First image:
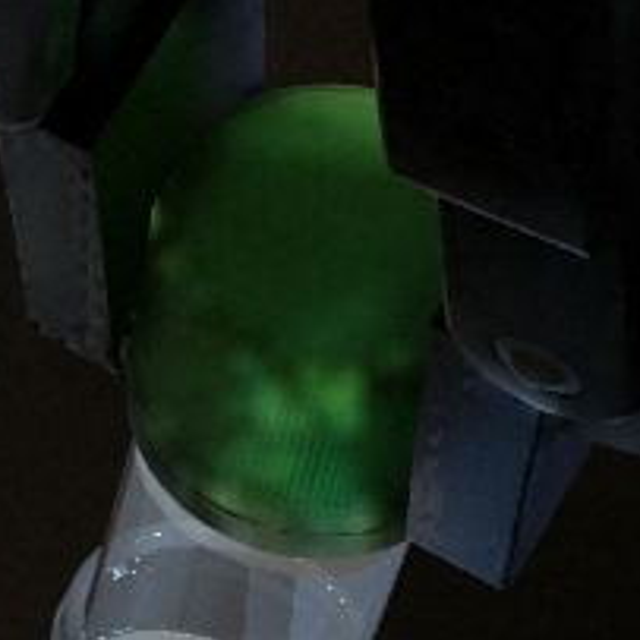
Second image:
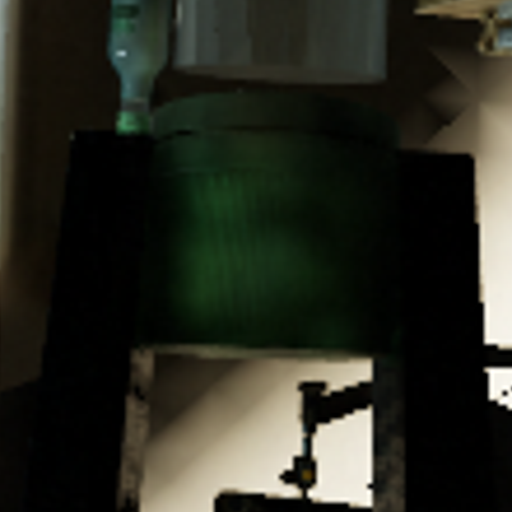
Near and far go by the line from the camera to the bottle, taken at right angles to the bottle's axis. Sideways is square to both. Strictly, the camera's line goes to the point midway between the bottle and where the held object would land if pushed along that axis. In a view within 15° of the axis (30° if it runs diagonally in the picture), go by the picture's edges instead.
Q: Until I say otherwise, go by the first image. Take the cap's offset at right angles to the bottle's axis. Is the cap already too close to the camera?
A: No

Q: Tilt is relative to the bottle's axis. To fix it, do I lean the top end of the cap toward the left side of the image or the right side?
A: Right side

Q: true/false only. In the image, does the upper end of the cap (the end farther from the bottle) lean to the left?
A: true

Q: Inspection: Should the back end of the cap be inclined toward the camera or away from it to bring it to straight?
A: The back end should be inclined 14° away from the camera.

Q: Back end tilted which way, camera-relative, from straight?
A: Toward the camera.
